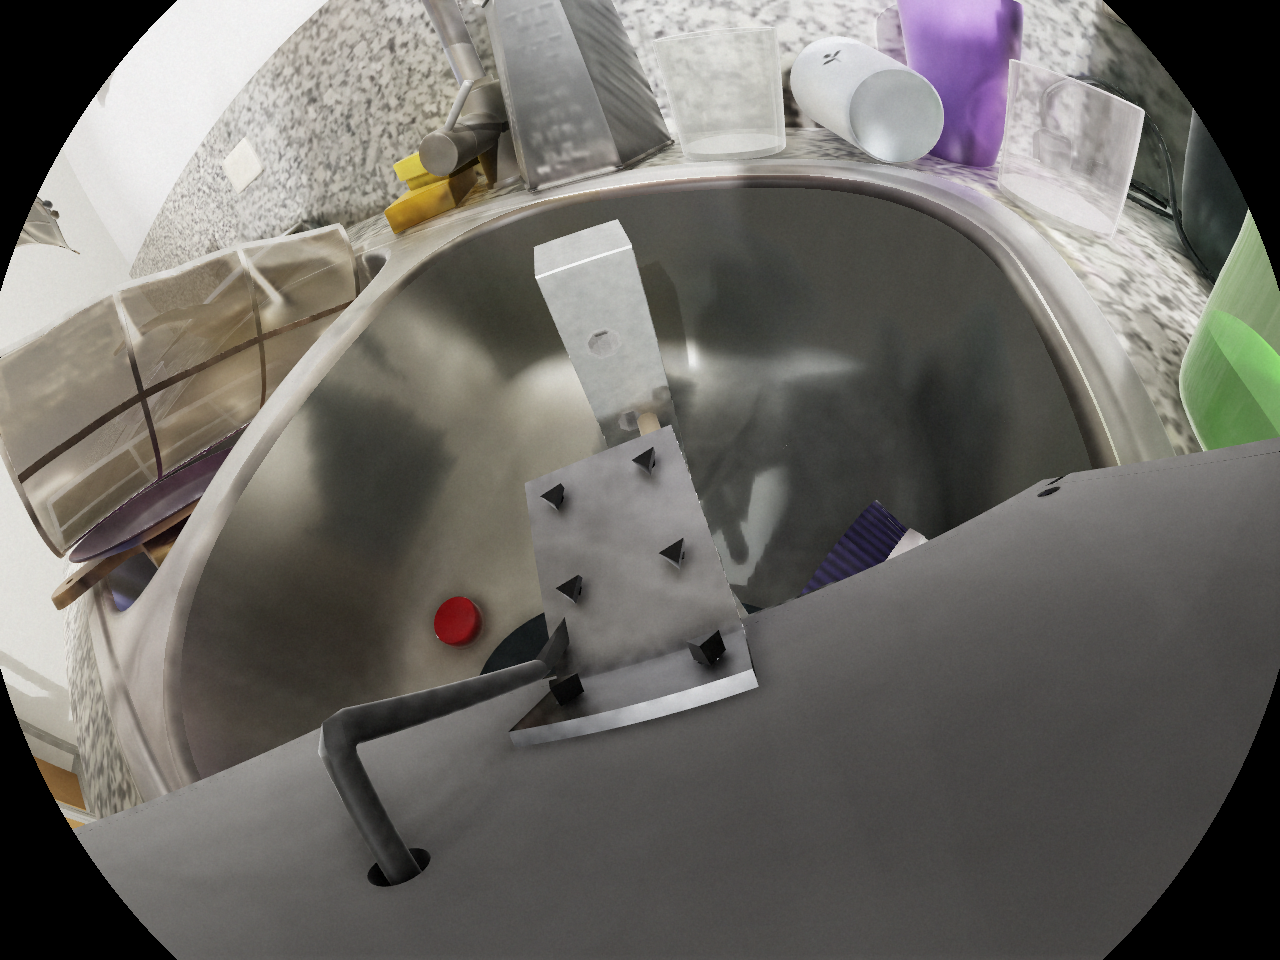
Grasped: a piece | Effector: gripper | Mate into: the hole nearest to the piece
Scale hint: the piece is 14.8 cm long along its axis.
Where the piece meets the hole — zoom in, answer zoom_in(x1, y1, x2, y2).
zoom_in(590, 360, 690, 460)
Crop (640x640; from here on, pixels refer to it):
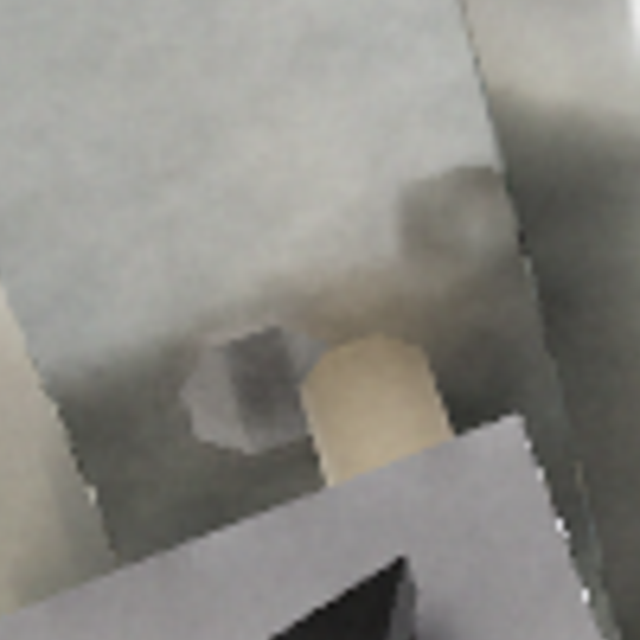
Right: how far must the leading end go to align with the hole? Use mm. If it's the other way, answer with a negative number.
-7.9
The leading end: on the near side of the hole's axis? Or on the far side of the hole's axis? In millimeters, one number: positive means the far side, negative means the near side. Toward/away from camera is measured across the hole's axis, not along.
1.9
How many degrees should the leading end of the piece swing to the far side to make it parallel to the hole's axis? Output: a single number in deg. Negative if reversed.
0
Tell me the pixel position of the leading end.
(366, 387)
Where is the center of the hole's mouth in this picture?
(262, 391)
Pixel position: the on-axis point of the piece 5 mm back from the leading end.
(380, 430)
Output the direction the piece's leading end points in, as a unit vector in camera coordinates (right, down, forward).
[-0.20, -0.75, 0.63]
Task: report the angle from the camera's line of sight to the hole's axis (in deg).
44 deg
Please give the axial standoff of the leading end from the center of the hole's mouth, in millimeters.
0.9 mm
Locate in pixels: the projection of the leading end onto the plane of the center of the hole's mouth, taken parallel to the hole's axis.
(363, 378)
